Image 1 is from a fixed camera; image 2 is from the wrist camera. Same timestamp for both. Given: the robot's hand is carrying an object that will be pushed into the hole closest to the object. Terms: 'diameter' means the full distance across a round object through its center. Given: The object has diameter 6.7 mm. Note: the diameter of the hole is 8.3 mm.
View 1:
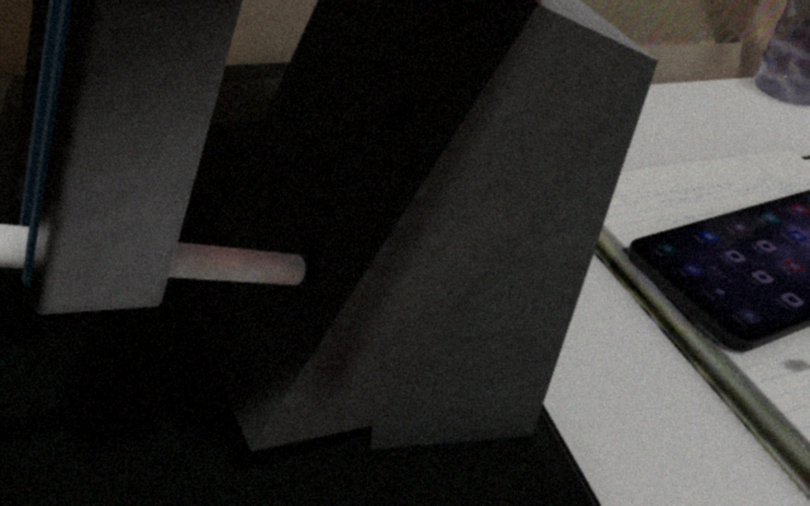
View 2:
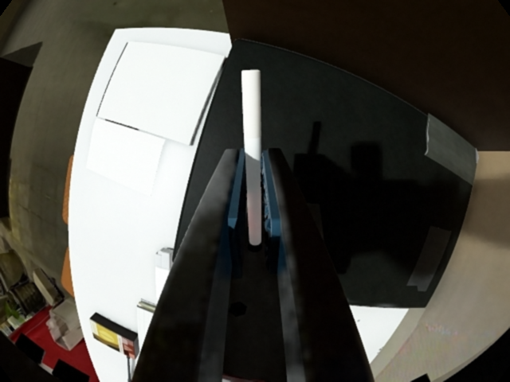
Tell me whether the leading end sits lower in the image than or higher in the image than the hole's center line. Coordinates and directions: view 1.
Lower

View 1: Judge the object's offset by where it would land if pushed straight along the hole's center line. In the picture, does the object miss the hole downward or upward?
It misses downward in the picture.

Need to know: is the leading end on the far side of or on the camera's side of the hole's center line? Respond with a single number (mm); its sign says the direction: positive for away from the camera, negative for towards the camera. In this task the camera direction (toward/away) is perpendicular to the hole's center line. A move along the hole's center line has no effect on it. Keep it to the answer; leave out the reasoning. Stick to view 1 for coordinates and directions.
1.5

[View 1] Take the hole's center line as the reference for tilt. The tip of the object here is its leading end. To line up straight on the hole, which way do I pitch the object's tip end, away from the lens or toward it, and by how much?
Toward the lens, 3.1°

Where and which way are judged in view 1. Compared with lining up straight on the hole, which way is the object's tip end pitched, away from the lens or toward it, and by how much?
Away from the lens, 3.1°

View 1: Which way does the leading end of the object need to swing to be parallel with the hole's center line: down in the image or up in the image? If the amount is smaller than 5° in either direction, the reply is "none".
none

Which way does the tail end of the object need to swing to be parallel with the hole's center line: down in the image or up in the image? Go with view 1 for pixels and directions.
Down
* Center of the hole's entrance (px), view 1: (310, 262)
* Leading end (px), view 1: (297, 269)
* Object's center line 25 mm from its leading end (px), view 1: (193, 261)
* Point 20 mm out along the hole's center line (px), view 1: (228, 262)
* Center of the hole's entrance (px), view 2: (254, 246)
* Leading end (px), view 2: (255, 241)
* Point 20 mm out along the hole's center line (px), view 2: (254, 219)
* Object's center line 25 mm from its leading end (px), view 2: (254, 207)
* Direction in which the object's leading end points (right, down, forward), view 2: [0.02, 0.82, 0.57]
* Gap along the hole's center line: 2.3 mm
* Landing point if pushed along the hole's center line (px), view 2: (255, 244)
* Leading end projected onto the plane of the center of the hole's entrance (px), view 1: (306, 269)

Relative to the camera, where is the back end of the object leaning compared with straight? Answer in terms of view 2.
Toward the camera

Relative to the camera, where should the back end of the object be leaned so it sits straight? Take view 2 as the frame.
Away from the camera
